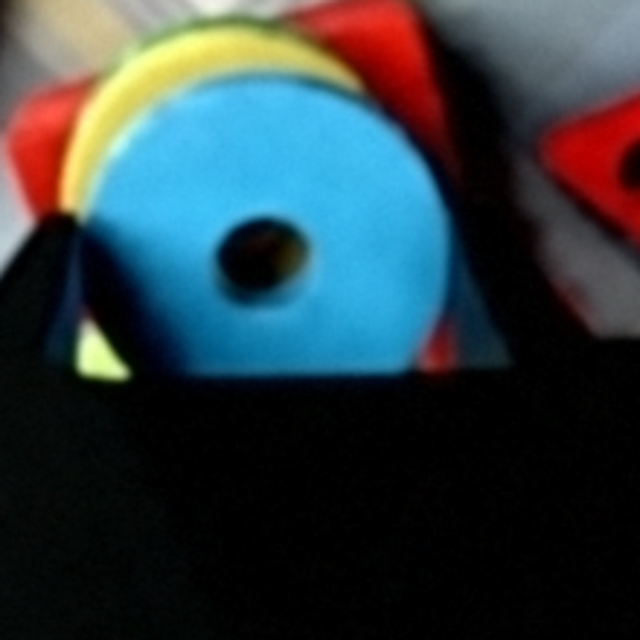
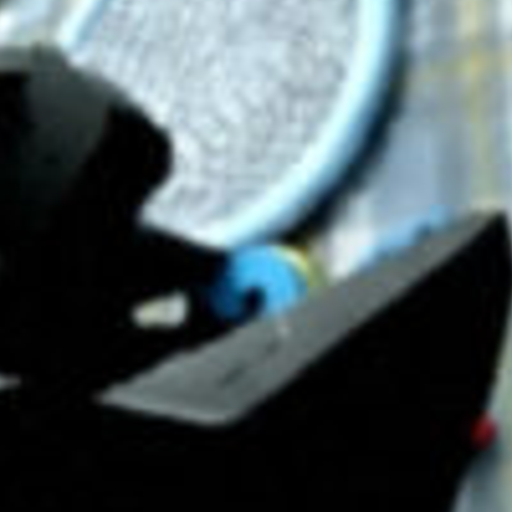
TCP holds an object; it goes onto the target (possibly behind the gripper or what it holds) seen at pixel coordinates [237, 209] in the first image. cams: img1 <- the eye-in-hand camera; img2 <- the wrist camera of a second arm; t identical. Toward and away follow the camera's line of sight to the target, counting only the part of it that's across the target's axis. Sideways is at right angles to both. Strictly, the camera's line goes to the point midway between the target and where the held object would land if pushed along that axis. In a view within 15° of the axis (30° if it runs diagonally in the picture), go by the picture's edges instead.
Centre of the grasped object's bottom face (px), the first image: (263, 242)
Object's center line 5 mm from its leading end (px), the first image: (265, 257)
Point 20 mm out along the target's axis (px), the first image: (241, 262)
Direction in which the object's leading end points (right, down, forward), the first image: [-0.01, -0.26, 0.97]
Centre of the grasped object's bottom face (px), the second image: (263, 304)
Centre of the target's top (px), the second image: (269, 299)
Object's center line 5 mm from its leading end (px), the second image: (257, 301)
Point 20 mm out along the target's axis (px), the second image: (244, 285)
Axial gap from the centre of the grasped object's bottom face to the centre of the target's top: 5.5 mm
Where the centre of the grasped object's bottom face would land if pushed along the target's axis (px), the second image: (270, 308)
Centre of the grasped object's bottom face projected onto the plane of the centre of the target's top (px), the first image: (262, 228)

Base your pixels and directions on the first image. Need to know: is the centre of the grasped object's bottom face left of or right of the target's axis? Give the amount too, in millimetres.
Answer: Right, 2.8 mm

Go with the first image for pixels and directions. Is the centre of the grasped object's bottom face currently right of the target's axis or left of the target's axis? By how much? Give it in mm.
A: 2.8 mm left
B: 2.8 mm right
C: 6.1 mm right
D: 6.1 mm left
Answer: B

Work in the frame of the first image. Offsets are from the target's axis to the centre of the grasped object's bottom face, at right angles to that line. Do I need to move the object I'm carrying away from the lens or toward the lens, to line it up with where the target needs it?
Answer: I need to move it toward the lens.

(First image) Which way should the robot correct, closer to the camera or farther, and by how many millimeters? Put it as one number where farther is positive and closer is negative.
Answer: -2.8 mm

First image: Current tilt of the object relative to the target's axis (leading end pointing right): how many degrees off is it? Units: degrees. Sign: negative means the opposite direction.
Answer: +0.7
